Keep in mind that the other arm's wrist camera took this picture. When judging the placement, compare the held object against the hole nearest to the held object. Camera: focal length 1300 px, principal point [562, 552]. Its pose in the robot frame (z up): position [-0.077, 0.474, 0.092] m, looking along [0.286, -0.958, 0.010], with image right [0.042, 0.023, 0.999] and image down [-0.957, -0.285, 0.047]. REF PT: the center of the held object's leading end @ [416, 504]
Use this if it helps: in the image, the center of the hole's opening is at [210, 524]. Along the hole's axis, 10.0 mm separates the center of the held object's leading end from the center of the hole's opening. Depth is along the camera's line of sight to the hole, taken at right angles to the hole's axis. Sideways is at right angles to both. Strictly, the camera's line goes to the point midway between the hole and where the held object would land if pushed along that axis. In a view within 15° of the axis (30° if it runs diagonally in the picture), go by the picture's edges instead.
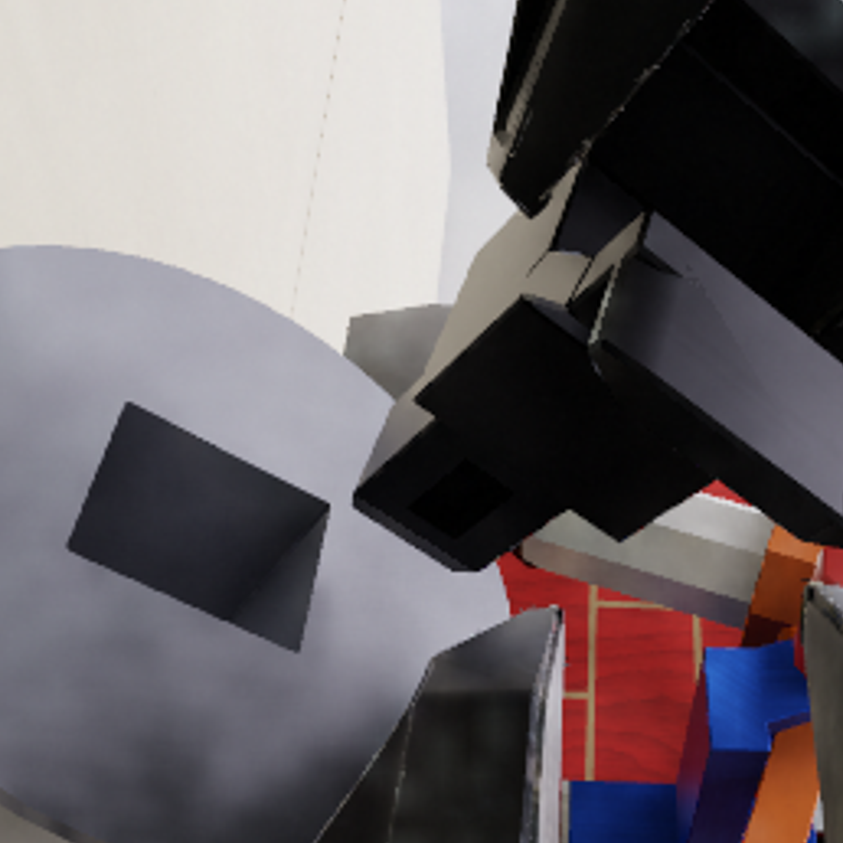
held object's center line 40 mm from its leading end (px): [757, 220]
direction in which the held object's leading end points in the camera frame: [-0.59, 0.40, 0.70]
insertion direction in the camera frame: [-0.60, 0.55, 0.58]
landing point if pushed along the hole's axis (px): [355, 570]
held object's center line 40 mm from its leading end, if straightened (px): [750, 142]
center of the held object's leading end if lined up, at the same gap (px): [268, 450]

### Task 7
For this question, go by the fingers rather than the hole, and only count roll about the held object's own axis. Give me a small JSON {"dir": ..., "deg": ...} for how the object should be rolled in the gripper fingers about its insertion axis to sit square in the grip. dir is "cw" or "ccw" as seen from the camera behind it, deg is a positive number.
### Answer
{"dir": "ccw", "deg": 7}

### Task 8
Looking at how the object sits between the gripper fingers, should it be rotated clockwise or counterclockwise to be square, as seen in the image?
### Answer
Counterclockwise

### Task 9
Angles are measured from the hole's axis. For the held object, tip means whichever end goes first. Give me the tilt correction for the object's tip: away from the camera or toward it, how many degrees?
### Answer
Toward the camera, 11°

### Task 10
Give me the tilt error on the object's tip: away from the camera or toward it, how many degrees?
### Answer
Away from the camera, 11°

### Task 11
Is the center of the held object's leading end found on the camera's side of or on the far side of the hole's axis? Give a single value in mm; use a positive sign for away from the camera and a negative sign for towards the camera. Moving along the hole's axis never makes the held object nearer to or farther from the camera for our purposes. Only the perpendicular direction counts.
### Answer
6.6

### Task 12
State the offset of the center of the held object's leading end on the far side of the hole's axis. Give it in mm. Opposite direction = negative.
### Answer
6.6

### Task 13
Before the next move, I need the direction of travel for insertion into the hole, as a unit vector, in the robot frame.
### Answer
[-0.39, -0.73, -0.56]

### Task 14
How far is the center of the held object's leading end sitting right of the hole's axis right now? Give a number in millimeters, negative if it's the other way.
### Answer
11.5

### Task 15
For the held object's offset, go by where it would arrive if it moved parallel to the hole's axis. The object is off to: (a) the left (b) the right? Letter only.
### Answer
b

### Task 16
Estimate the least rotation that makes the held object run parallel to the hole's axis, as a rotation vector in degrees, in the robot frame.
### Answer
[2, 6, -9]

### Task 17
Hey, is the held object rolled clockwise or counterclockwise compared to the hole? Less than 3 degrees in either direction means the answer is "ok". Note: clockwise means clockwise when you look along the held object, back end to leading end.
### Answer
clockwise

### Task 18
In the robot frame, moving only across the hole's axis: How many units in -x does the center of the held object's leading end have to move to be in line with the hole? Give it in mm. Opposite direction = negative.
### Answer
-1.2

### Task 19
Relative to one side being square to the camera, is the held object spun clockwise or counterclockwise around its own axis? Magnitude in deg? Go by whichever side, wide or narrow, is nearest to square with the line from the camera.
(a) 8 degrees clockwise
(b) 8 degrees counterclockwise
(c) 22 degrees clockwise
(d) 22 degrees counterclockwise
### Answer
d
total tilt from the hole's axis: 11 degrees
